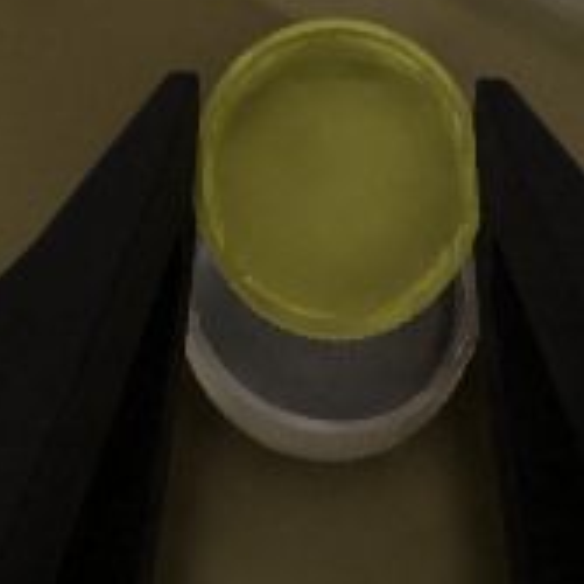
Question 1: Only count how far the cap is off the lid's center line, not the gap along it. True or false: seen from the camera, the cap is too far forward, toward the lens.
True
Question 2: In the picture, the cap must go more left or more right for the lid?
More right
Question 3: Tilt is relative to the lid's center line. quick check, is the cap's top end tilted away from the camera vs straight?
no
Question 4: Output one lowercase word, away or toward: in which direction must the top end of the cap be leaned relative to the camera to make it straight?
away
